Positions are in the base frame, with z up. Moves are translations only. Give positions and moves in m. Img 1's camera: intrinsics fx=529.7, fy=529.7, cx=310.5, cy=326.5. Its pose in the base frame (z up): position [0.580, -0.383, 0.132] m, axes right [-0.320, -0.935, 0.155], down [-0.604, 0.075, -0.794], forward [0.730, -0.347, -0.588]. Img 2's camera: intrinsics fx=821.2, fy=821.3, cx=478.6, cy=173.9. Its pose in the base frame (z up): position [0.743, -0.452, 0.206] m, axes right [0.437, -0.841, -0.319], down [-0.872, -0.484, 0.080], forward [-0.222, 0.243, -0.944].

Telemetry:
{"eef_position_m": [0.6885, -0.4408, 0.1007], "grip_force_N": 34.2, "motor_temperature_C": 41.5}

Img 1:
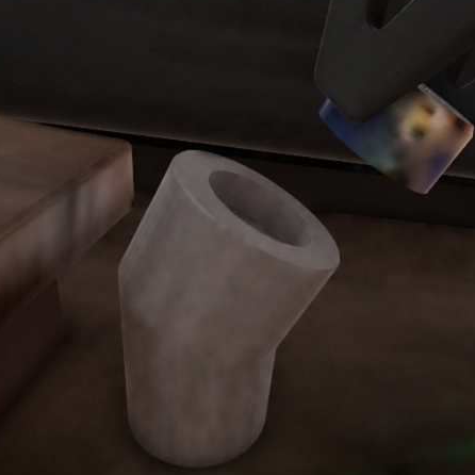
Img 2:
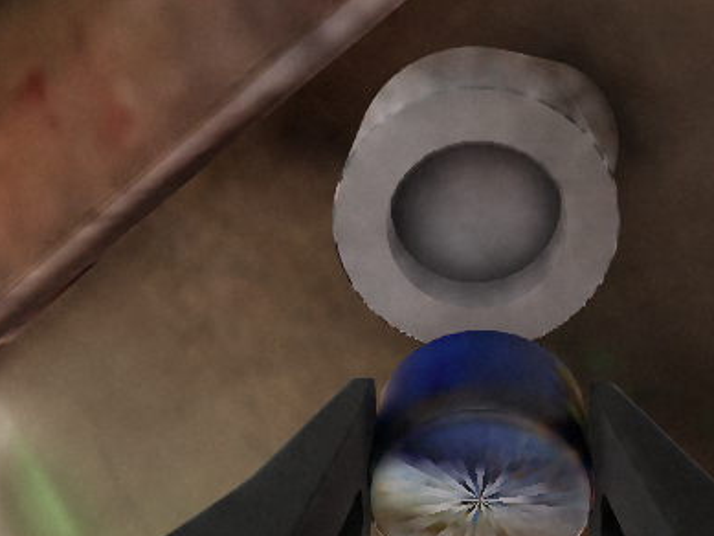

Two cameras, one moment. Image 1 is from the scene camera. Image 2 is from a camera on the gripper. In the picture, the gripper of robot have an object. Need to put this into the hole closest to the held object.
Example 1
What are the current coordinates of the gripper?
[0.6885, -0.4408, 0.1007]

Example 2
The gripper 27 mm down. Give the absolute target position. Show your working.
Now at [0.6885, -0.4408, 0.1007]
Move by [0.0000, 0.0000, -0.0270]
x: 0.6885 + 0.0000 = 0.6885
y: -0.4408 + 0.0000 = -0.4408
z: 0.1007 - 0.0270 = 0.0737
Answer: [0.6885, -0.4408, 0.0737]
